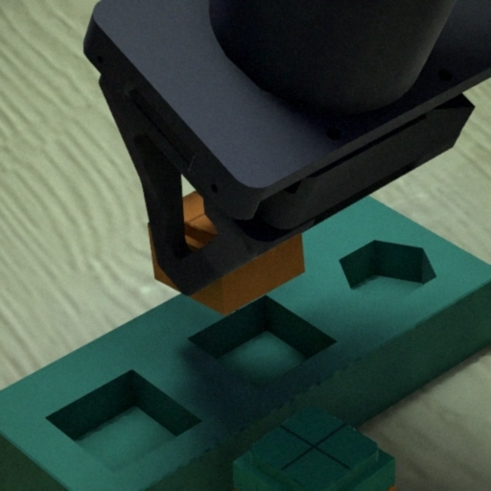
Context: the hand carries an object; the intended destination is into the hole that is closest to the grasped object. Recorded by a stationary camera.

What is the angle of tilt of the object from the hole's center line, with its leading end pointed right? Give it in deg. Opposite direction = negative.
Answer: 3
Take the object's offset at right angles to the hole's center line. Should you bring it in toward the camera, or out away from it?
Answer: Out away from it
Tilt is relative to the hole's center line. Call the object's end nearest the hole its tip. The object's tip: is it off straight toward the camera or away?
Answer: Toward, by 5°.
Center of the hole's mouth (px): (262, 340)
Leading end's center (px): (229, 275)
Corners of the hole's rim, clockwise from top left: (186, 338), (265, 294), (337, 341), (258, 388)
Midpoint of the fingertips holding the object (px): (217, 255)
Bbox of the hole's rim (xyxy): [186, 294, 337, 388]
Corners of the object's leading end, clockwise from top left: (154, 279), (233, 237), (305, 272), (225, 316)
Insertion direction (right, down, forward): [0.03, 0.82, 0.58]
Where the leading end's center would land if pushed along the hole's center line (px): (232, 352)
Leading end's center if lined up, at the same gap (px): (259, 263)
